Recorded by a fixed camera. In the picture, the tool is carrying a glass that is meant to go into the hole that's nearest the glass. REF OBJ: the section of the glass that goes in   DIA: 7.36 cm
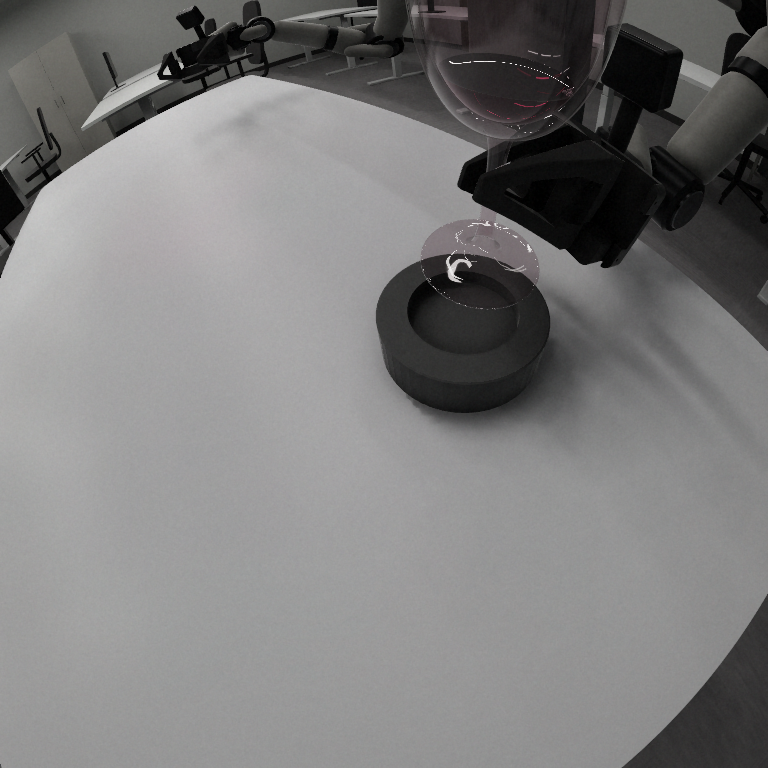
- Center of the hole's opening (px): [463, 308]
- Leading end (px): [480, 262]
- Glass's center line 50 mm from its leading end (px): [490, 198]
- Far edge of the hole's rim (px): [466, 271]
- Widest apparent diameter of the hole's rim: 113 px
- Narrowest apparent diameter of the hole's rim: 83 px
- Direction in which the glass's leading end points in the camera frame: [0.07, 0.42, 0.90]
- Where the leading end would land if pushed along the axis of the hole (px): [476, 299]
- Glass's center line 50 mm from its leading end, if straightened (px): [484, 192]
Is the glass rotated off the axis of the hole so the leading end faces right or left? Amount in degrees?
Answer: Left, 4 degrees
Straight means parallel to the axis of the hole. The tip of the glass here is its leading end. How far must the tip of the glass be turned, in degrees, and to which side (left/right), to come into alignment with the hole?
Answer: 4 degrees, right
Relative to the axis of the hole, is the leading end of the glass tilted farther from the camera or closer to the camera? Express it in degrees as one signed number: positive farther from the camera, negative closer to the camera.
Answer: 6
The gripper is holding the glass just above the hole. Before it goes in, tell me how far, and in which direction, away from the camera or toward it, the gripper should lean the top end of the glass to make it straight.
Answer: 6 degrees, away from the camera
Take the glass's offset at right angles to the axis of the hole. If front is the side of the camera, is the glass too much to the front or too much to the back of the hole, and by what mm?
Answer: Too much to the back, 10 mm.
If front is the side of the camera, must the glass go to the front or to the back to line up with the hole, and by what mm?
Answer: To the front, 10 mm.
